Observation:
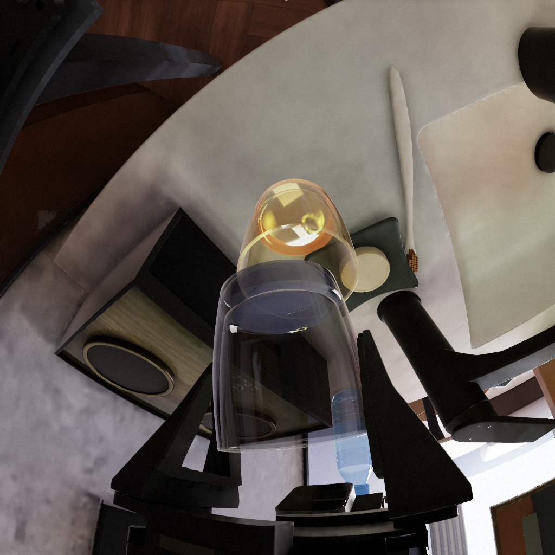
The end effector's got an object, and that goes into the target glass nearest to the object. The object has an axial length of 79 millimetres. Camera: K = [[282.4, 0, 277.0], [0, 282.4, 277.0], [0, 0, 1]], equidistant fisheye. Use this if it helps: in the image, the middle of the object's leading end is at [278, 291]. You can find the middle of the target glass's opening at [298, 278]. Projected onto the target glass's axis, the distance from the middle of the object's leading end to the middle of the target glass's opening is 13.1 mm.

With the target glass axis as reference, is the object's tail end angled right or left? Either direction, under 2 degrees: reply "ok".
Right
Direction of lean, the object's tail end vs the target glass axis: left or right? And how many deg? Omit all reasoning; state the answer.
Right, 7 degrees
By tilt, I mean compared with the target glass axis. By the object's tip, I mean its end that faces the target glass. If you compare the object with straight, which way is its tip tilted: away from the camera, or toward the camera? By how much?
Toward the camera, 18 degrees
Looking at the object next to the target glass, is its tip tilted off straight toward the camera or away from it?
Its tip is tilted off toward the camera.
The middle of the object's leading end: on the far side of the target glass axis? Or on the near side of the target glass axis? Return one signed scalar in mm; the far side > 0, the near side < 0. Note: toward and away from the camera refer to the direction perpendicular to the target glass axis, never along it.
-2.5
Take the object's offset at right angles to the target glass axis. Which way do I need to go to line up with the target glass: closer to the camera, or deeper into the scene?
Deeper into the scene.
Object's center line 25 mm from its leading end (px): [283, 334]
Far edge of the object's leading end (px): [277, 314]
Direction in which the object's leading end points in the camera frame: [-0.11, -0.84, 0.52]
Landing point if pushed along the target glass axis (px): [278, 275]
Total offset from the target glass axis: 11.5 mm
